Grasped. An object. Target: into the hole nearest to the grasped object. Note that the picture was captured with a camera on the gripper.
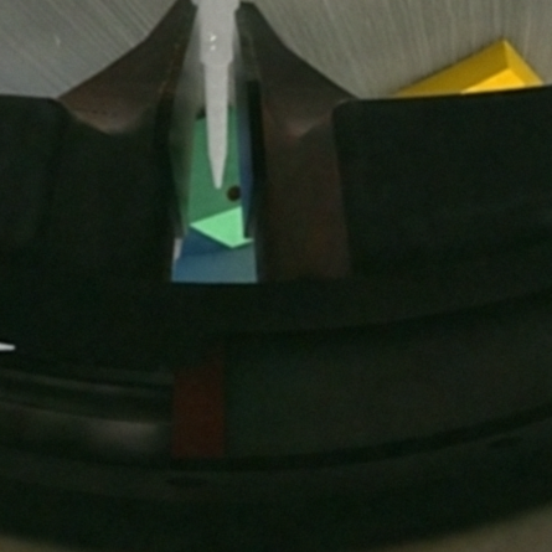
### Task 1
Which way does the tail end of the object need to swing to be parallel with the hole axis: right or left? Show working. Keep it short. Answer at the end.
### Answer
Leading end at [217, 185]
50 mm back along its center line: [217, 144]
If it were straight, that would be at [166, 147]
The difference has a component of 47.1 px right
At about 2.3 px/mm, that's 47.1 / 2.3 = 20.5 mm
Its tail end leans asin(20.5 / 50) = 24° that way, so its leading end points left
Answer: left
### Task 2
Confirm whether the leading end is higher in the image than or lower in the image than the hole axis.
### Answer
higher
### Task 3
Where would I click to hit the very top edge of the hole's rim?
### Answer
[234, 186]
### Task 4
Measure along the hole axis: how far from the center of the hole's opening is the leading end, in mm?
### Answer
2.4 mm
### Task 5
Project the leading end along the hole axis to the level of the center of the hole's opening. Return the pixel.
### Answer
[220, 187]
